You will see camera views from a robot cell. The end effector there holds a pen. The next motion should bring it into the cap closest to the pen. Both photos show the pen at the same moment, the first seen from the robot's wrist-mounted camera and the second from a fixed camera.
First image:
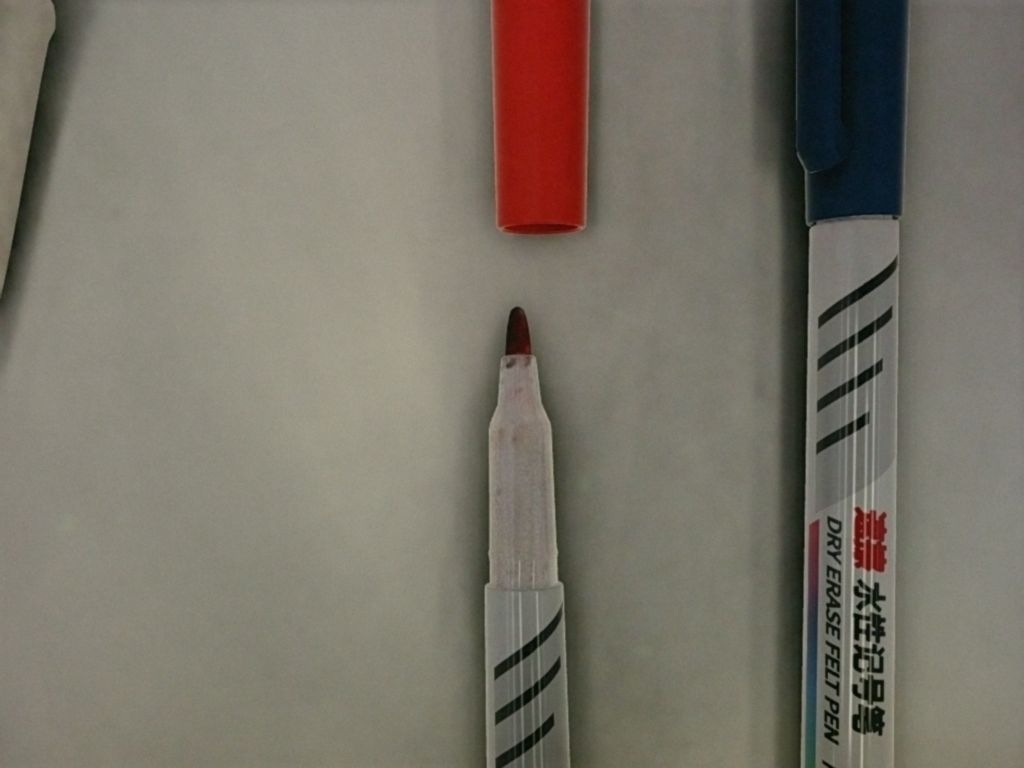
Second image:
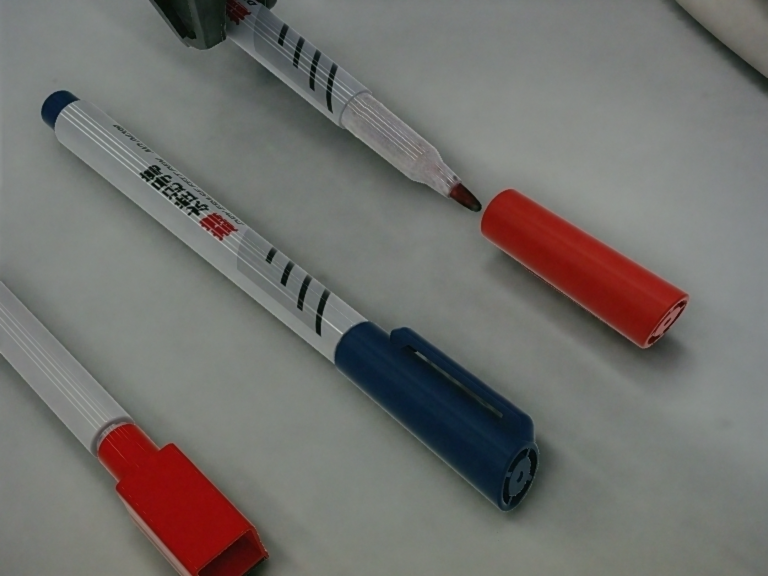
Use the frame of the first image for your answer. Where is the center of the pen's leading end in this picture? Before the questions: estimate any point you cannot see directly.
(517, 307)
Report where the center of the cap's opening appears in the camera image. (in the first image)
(541, 229)
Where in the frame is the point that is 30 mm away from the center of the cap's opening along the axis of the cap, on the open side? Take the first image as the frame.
(541, 470)
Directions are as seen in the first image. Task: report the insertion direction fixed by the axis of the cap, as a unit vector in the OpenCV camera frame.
[-0.01, -1.00, -0.08]
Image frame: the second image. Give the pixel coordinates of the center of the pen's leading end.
(480, 209)
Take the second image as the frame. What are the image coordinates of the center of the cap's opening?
(499, 213)
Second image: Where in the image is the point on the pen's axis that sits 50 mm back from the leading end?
(312, 74)
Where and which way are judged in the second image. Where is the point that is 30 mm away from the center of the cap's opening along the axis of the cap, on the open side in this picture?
(394, 145)
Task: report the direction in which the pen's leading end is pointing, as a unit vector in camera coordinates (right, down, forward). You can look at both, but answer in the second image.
[0.70, 0.61, -0.37]
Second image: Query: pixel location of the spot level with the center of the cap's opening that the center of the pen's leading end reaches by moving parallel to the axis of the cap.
(513, 231)
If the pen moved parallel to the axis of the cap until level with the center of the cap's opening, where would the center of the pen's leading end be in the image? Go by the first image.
(516, 237)
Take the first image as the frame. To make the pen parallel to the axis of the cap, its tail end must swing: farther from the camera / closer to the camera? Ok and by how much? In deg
farther, 12°
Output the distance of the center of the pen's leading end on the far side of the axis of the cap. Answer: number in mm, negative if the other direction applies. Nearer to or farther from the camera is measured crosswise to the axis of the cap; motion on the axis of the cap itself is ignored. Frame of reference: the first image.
+8
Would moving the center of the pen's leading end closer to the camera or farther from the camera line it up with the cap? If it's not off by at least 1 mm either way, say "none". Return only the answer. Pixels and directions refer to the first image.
closer
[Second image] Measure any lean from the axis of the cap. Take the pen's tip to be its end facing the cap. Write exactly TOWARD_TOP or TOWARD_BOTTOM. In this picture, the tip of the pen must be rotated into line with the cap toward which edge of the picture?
TOWARD_TOP
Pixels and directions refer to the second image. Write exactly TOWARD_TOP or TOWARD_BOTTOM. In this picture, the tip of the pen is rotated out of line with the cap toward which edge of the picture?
TOWARD_BOTTOM
